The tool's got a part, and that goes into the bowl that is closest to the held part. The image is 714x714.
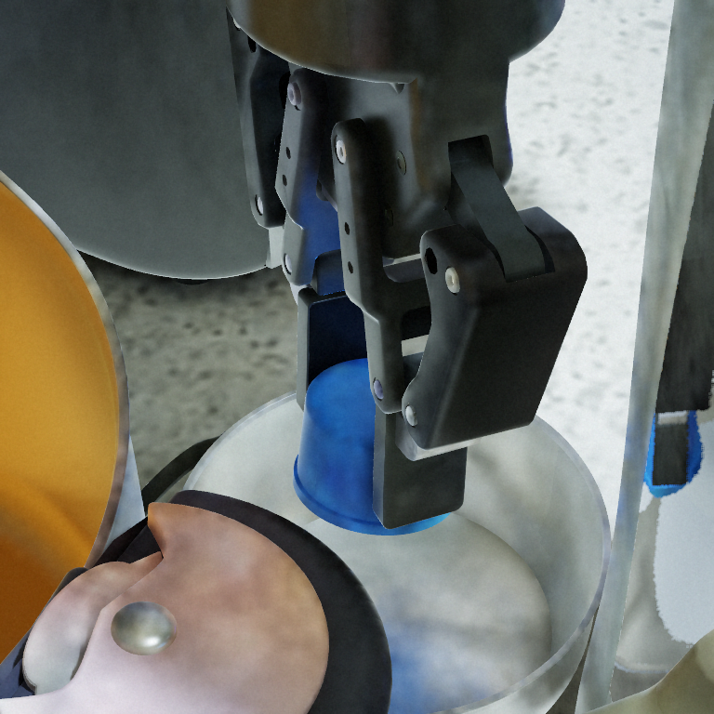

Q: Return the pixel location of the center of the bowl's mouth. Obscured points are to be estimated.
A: (389,534)
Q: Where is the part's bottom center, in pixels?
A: (375,484)
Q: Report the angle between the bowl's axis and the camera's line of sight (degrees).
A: 38°
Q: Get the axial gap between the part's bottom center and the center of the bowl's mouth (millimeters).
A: 7.8 mm
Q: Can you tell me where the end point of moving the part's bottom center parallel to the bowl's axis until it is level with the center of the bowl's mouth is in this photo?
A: (376,503)
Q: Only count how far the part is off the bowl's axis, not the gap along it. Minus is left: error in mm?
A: -3.2 mm
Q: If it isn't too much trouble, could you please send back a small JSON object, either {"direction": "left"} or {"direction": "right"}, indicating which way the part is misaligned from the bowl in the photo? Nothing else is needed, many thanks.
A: {"direction": "left"}
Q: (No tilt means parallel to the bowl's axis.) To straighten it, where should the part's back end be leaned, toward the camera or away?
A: It should be leaned toward the camera.
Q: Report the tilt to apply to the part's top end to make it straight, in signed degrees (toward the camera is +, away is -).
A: +13°
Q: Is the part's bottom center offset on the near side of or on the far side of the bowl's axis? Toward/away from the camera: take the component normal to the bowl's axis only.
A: far side
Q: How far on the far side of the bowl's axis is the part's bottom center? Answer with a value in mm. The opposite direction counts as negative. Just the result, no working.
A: 10.1
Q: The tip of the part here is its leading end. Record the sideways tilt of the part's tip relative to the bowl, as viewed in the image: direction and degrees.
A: Left, 7°
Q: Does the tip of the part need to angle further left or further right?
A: Further right
